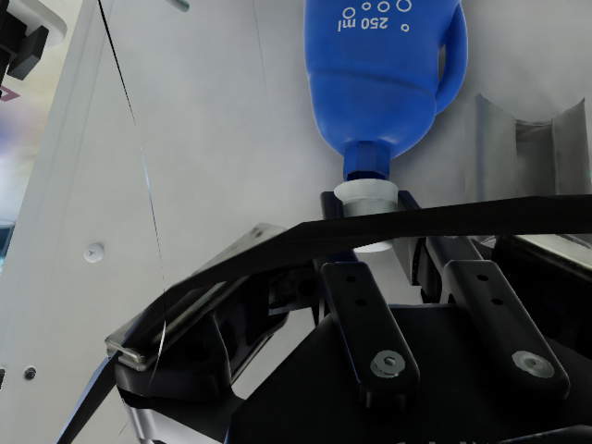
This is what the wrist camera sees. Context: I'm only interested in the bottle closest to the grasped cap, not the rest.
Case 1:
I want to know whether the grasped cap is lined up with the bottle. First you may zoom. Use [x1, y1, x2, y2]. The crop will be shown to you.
[300, 150, 430, 280]
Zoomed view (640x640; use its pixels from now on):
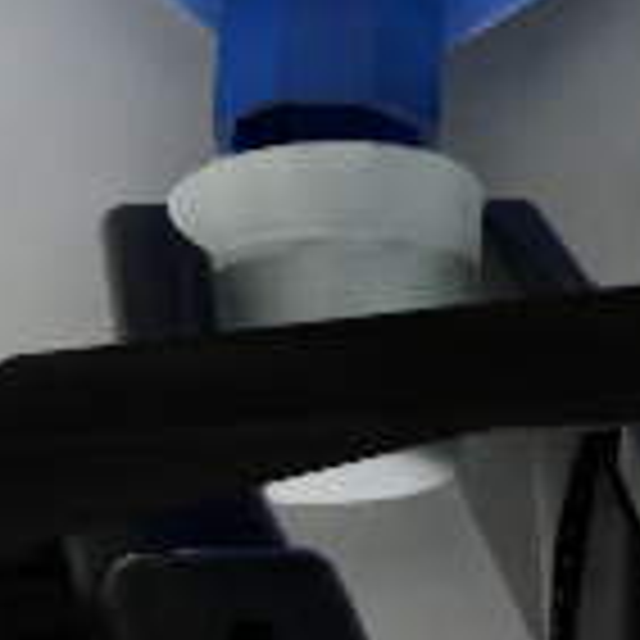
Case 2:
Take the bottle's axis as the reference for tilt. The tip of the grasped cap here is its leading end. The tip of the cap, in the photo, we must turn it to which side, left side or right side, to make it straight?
right
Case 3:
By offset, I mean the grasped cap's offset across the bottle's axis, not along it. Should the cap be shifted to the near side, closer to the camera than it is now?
No
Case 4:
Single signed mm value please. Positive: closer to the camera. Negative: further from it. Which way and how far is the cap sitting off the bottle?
6.5
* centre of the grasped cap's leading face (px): (322, 195)
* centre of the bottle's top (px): (323, 139)
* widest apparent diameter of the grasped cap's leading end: 313 px
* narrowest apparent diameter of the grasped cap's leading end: 107 px
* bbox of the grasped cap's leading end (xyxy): [167, 136, 480, 245]
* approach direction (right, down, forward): [0.10, -0.96, 0.26]
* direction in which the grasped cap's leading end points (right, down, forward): [-0.01, -0.96, 0.27]
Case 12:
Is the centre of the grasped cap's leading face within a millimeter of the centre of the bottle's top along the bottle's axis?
no
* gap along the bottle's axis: 7.4 mm
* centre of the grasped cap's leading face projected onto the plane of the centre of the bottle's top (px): (327, 110)
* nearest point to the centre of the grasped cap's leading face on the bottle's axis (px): (318, 221)
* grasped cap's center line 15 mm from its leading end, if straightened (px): (311, 373)
